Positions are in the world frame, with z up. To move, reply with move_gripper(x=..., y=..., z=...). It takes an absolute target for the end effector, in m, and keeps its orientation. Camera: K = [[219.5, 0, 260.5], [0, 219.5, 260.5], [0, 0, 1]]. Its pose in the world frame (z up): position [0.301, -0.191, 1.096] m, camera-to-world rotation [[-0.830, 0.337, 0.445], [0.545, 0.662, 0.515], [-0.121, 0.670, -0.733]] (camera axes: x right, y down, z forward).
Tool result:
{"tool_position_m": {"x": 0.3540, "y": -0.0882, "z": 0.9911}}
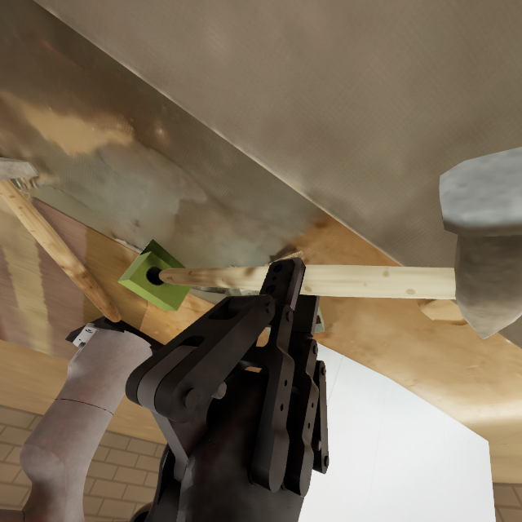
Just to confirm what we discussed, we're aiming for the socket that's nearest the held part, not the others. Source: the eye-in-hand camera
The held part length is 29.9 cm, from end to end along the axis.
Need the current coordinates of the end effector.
{"x": 0.3540, "y": -0.0882, "z": 0.9911}
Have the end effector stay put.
move_gripper(x=0.3540, y=-0.0882, z=0.9911)
